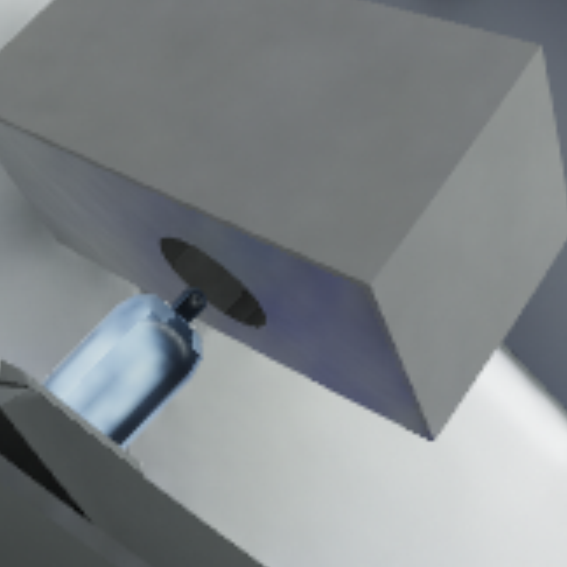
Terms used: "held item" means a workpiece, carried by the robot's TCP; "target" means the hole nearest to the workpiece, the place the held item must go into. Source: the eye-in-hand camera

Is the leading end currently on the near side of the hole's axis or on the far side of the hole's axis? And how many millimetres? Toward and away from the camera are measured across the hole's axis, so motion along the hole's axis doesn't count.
Hard to tell from this view: somewhere between 8.0 mm to the near side and 2.0 mm to the far side. A closer look or another angle would help.
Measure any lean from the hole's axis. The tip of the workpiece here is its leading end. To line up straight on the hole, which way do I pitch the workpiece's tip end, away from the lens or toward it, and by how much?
Away from the lens, 13°
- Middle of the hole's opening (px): (212, 283)
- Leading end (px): (201, 291)
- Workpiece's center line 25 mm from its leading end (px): (103, 394)
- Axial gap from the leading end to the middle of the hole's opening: 2.9 mm
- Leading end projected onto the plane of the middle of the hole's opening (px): (212, 279)
